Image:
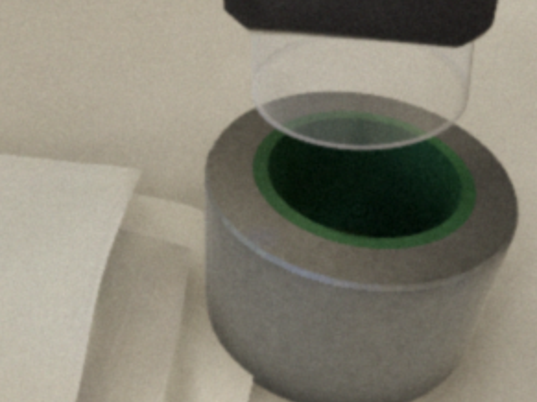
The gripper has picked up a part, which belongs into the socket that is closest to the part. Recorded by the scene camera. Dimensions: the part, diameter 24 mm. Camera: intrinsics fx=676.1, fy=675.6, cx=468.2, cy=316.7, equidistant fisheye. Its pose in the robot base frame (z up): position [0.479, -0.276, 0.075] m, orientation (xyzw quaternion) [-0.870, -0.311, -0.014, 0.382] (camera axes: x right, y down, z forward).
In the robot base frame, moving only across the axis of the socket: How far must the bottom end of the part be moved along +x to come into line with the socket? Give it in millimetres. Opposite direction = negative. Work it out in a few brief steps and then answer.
Move right ≈ 2.8 mm, along [0.83, 0.56, 0.00]
Move farther from the camera ≈ 4.0 mm, along [-0.56, 0.83, 0.00]
x: 2.8 × 0.83 + 4.0 × -0.56 = 0.1 mm
Answer: 0.1
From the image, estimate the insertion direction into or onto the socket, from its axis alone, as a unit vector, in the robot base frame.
[0.00, 0.00, -1.00]
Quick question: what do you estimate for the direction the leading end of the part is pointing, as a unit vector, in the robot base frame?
[0.06, 0.13, -0.99]
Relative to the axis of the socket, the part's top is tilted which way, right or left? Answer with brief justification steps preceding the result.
Leading end at [360, 84]
10 mm back along its center line: [365, 4]
If it were straight, that would be at [377, 3]
The difference has a component of 11.8 px left
At about 9.7 px/mm, that's 11.8 / 9.7 = 1.2 mm
Its top leans asin(1.2 / 10) = 7° that way, so its leading end points right
Answer: left
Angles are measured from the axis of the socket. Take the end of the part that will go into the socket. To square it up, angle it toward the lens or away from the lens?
Toward the lens
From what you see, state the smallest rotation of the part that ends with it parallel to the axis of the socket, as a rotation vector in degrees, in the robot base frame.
[-7, 4, 0]
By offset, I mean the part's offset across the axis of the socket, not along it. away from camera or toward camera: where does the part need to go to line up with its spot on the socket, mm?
away from camera, 4.0 mm
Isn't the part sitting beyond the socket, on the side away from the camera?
No
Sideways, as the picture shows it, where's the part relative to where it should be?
Too far left
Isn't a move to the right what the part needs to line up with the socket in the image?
Yes
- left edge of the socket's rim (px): [269, 154]
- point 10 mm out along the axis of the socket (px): [380, 105]
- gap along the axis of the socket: 14.4 mm
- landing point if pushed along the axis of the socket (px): [341, 185]
